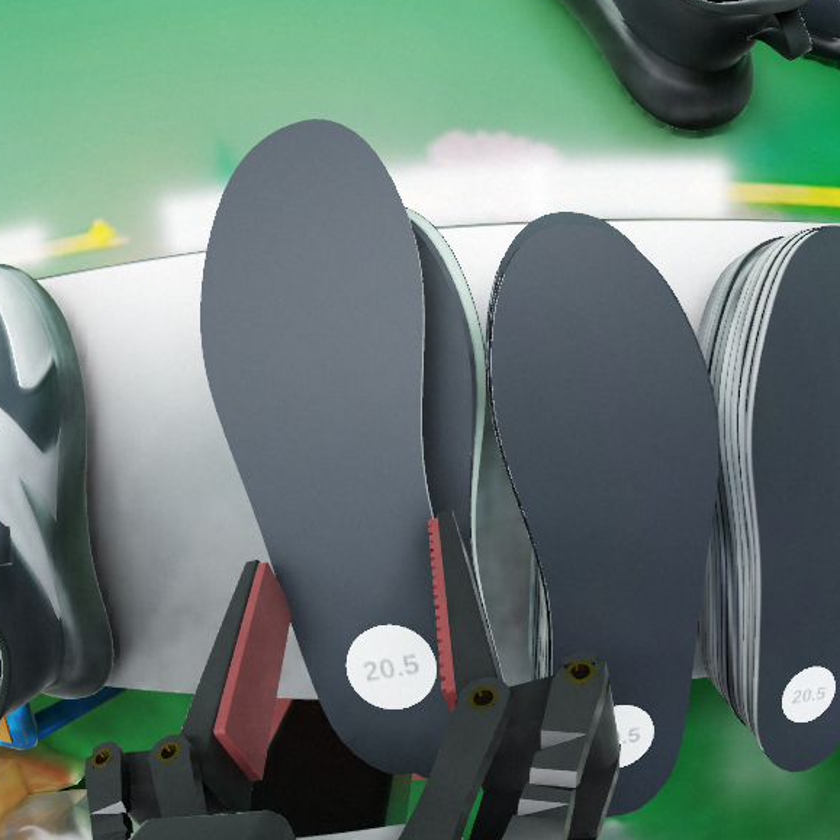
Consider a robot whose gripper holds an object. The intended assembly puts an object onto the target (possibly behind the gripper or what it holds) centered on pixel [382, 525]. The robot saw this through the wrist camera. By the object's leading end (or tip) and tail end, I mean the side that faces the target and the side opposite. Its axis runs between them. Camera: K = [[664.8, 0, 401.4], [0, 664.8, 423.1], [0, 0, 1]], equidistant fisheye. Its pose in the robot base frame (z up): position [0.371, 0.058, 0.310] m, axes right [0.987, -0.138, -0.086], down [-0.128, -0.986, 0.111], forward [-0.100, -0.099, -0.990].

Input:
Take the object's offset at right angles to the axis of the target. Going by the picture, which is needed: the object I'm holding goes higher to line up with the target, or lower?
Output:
lower
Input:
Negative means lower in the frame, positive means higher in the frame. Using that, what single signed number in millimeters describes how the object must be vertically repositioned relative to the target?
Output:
-30 mm
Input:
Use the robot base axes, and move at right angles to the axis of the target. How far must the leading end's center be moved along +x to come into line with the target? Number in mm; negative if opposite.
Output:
+11
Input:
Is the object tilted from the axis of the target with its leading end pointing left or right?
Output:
right
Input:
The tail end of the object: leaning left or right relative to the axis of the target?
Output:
left
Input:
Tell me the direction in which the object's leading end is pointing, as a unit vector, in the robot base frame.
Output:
[0.02, -0.13, -0.99]
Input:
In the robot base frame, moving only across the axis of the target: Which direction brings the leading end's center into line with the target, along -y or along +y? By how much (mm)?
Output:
32 mm -y
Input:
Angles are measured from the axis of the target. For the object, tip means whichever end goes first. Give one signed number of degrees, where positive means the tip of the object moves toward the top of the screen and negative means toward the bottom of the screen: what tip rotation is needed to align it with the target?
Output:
7
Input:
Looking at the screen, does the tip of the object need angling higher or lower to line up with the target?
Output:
Higher
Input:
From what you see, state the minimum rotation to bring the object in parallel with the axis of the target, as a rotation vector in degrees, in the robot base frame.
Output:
[8, 1, 0]
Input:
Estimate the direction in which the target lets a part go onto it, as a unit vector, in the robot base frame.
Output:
[0.00, 0.00, -1.00]
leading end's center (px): [327, 449]
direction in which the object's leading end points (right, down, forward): [0.12, 0.02, 0.99]
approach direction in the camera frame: [0.09, -0.11, 0.99]
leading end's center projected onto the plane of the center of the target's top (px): [337, 441]
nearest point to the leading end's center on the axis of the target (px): [375, 540]
